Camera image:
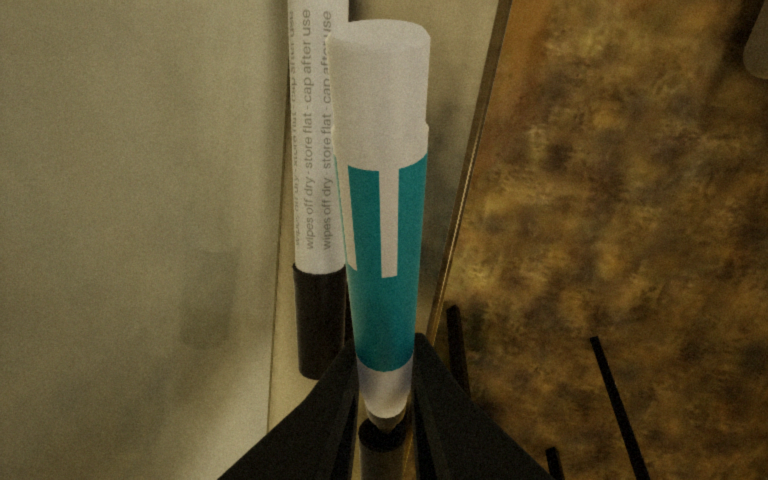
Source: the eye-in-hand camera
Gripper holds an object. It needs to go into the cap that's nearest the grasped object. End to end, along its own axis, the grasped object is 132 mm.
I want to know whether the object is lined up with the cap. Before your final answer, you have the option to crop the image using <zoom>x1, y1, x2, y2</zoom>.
<zoom>310, 330, 460, 480</zoom>
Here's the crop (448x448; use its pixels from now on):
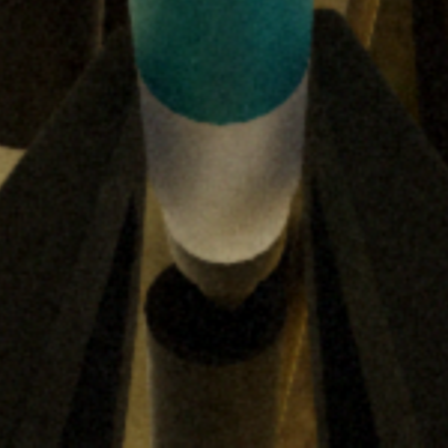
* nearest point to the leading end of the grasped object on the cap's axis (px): x=215, y=297
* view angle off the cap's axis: 45 degrees
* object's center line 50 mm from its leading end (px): x=223, y=82
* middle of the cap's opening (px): x=215, y=305
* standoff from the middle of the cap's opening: 1 mm
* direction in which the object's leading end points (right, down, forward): [0.01, 0.74, 0.67]

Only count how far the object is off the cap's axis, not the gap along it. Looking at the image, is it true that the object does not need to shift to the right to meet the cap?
Yes
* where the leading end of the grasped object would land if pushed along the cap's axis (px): x=227, y=309
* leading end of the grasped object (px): x=227, y=301
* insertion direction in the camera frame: [-0.01, 0.95, 0.31]

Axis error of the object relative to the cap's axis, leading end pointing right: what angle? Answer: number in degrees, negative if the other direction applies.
1

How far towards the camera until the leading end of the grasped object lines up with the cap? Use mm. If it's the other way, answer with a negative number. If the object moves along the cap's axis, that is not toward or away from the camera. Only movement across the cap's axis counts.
0

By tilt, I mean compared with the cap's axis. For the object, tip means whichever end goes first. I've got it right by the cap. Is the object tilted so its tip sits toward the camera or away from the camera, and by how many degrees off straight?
Tip away from the camera, 24°

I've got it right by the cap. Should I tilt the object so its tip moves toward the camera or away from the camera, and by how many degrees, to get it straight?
Tip toward the camera, 24°
